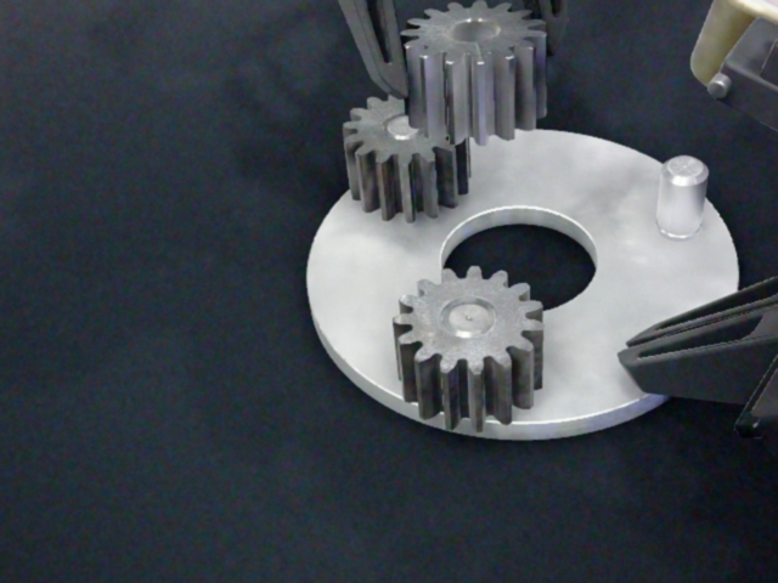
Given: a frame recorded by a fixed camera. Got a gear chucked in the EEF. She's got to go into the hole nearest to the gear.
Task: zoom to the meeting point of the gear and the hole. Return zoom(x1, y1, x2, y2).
zoom(340, 0, 740, 400)
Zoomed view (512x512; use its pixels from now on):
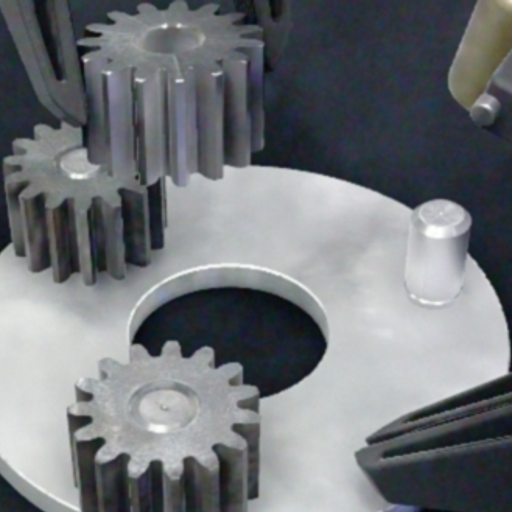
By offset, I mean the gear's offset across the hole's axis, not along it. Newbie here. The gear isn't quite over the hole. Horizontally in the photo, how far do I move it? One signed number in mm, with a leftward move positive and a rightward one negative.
-12.5 mm
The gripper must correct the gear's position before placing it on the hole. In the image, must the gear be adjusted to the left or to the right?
To the right
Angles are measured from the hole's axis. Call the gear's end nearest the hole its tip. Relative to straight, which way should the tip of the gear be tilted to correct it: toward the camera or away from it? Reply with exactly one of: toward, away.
away
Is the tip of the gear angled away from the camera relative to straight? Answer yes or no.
no
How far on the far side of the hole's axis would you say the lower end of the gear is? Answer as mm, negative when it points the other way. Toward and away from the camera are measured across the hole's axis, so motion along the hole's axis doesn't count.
+10.8
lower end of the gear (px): [172, 142]
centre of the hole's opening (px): [228, 330]
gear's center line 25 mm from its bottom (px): [170, 43]
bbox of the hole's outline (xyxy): [129, 265, 329, 401]
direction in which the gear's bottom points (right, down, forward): [0.07, 0.80, 0.59]
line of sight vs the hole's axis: 47°
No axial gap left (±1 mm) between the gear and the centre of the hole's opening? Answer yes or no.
no
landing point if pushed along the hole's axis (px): [178, 302]
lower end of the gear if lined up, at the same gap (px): [227, 169]
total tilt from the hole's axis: 8°
